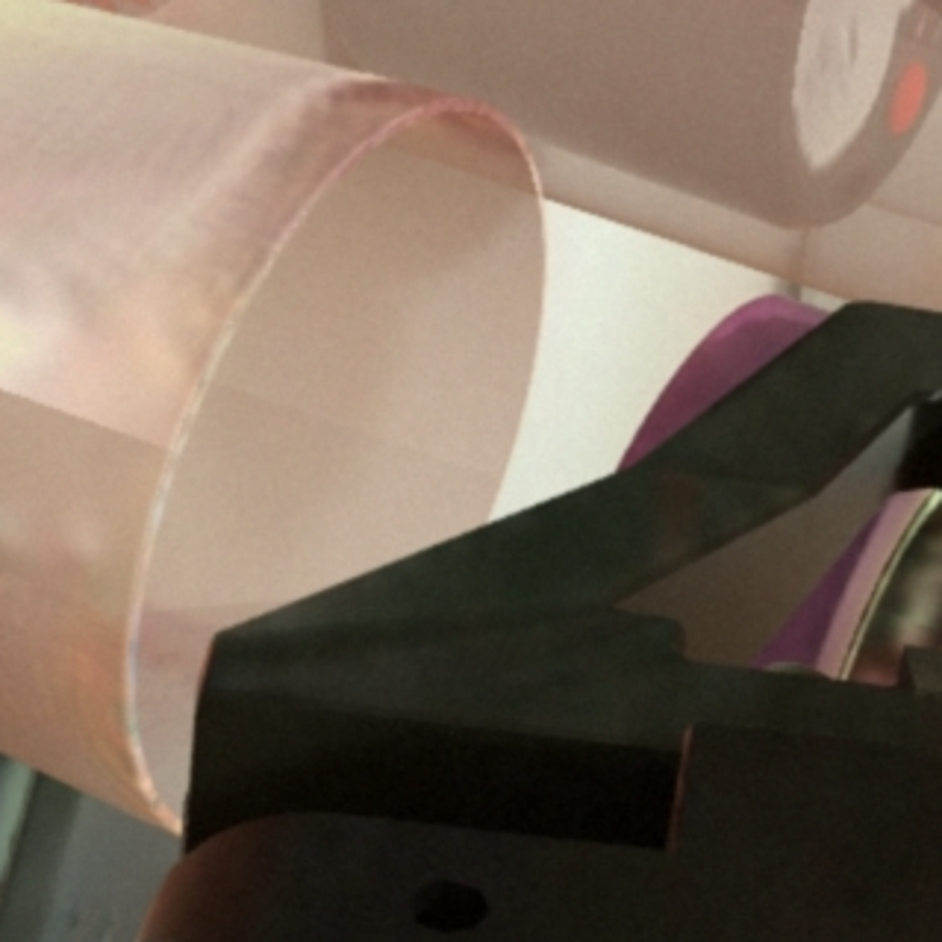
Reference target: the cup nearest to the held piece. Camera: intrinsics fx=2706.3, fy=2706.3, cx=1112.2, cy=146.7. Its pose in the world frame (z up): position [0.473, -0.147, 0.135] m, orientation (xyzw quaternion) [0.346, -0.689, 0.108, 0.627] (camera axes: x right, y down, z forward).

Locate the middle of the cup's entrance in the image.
[361, 468]
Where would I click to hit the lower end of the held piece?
[676, 579]
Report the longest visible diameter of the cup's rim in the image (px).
769
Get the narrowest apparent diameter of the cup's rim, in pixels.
307
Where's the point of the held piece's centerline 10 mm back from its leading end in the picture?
[804, 628]
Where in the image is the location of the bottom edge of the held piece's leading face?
[557, 871]
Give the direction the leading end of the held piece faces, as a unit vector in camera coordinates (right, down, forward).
[-0.93, -0.31, 0.21]
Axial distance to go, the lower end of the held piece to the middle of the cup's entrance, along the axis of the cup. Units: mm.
24 mm
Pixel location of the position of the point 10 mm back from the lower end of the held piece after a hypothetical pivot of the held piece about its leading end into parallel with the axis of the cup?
[806, 624]
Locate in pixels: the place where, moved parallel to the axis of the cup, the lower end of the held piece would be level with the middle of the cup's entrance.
[373, 474]
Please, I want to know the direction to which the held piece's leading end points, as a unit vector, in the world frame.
[0.00, -0.04, -1.00]
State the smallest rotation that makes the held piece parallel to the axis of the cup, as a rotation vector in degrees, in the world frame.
[2, 0, 0]
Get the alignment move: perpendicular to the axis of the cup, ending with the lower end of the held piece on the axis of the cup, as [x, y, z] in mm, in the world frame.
[2.2, 0.9, 0.0]
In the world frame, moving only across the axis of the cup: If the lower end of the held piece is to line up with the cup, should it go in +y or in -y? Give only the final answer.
+y
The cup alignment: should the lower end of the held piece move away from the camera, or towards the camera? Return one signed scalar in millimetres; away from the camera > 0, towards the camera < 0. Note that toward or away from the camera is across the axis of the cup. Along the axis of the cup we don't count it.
-2
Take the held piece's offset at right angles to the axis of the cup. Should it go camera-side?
Yes.
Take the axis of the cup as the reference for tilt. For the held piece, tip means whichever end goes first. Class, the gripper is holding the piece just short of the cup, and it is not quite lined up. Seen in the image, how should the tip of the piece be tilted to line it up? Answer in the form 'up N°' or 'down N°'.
down 2°
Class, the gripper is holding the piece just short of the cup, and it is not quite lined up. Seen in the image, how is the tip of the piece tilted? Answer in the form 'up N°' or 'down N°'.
up 2°
